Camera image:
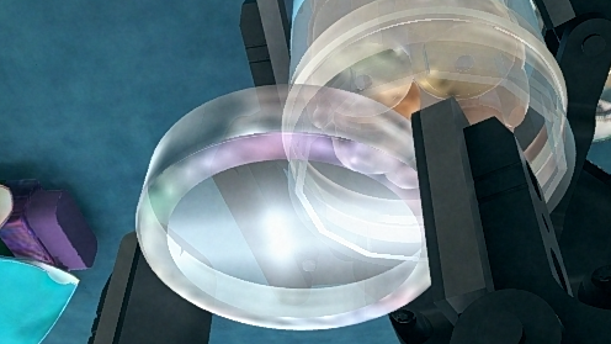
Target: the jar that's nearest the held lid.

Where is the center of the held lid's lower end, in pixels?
(297, 204)

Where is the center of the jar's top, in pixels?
(431, 180)

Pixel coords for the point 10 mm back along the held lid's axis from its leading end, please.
(295, 246)

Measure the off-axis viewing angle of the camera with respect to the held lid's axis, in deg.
48 degrees

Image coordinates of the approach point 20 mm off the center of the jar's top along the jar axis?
(443, 269)

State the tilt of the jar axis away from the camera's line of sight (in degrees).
47 degrees

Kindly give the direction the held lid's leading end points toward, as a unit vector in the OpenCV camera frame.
[0.03, -0.75, 0.66]

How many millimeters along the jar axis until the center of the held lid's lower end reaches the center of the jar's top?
2.4 mm

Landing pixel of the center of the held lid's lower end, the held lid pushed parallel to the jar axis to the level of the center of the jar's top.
(297, 194)

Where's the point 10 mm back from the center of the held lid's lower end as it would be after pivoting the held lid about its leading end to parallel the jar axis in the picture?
(295, 246)

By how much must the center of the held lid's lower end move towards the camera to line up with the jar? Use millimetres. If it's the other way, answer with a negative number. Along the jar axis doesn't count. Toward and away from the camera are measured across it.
+2.0

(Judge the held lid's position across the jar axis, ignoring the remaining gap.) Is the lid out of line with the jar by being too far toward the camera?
No

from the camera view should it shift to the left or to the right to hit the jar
to the right

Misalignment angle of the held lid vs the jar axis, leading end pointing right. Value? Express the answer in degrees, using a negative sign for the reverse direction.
0
